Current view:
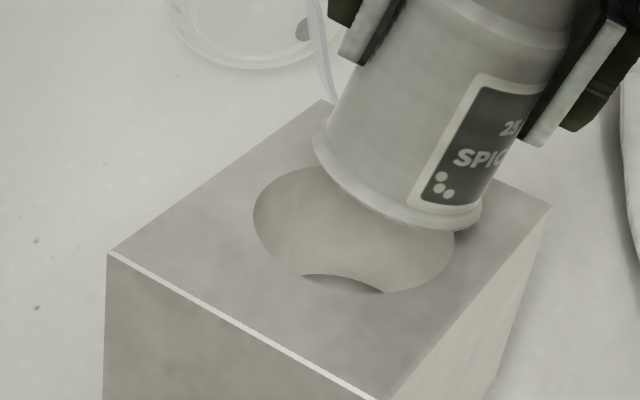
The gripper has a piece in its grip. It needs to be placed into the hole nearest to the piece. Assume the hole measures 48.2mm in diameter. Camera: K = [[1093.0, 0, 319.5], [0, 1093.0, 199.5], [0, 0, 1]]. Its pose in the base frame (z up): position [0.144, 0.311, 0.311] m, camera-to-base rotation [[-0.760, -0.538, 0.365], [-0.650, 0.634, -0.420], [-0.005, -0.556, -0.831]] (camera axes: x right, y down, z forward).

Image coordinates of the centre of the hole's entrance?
(354, 224)
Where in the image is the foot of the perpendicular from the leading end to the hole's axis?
(359, 198)
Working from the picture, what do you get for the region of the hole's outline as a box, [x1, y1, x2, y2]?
[253, 164, 454, 292]
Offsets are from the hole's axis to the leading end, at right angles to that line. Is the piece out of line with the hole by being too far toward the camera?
No
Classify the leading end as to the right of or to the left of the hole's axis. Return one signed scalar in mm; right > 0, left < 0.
7.0
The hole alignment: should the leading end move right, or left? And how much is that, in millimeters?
Left, 7.0 mm
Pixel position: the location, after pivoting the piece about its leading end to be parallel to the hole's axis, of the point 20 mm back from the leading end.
(410, 106)
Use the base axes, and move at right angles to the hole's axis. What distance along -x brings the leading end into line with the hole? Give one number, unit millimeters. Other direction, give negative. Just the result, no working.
-0.4
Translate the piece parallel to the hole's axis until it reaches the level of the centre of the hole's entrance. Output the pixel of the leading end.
(388, 201)
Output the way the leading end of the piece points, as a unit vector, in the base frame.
[0.07, 0.53, -0.85]
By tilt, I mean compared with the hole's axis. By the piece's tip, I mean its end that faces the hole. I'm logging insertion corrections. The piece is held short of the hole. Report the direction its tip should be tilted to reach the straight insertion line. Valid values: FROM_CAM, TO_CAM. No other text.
FROM_CAM
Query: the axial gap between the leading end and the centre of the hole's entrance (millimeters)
7.6 mm
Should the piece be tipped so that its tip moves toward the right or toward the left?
Its tip should move toward the right.
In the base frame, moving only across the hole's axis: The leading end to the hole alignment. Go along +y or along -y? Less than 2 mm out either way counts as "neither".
+y
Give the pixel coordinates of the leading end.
(394, 176)
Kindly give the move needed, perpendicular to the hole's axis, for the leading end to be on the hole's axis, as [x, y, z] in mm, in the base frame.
[0.4, 12.9, 4.7]
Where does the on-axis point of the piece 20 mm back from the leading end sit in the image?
(431, 109)
